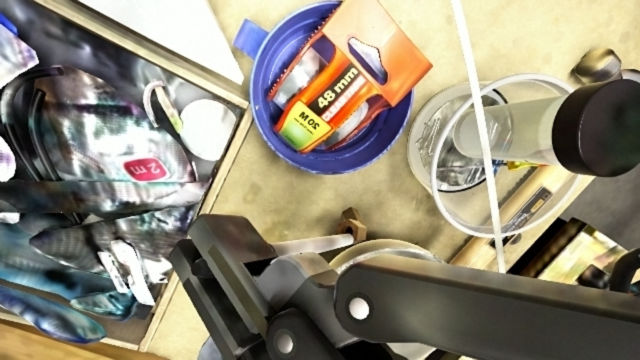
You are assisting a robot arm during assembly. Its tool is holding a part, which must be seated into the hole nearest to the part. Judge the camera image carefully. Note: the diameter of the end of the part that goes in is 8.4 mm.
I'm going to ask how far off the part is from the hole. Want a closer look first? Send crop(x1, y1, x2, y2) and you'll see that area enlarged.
crop(300, 190, 400, 290)
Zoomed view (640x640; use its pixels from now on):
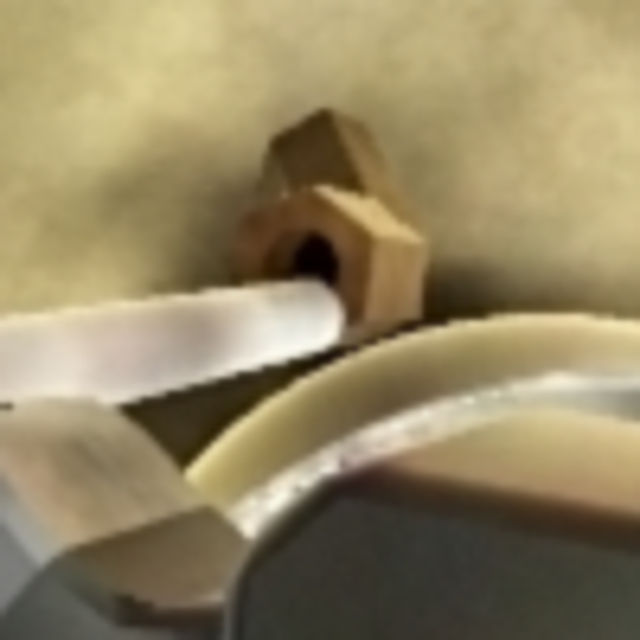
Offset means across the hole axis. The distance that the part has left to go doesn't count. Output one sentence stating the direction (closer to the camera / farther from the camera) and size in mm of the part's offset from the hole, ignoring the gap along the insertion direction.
The part is 1.4 mm closer to the camera.
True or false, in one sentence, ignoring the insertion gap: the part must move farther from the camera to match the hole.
True, it must move farther from the camera.
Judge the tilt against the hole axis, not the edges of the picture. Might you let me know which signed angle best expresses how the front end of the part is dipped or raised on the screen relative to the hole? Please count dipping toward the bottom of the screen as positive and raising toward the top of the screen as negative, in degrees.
-3°
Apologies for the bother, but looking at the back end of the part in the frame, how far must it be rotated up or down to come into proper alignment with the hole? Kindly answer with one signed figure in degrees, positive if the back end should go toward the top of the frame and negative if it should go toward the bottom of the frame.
+3°
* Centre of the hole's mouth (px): [300, 266]
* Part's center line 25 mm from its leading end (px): [241, 329]
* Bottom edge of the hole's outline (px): [300, 306]
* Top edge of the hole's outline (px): [301, 227]
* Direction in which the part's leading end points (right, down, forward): [0.38, 0.14, 0.91]
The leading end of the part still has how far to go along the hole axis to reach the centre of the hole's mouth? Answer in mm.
Unclear from this far: roughly 0 to 20 mm. A closer look would help.
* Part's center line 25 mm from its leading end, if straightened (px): [238, 316]
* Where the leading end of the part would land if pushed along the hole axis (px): [311, 315]
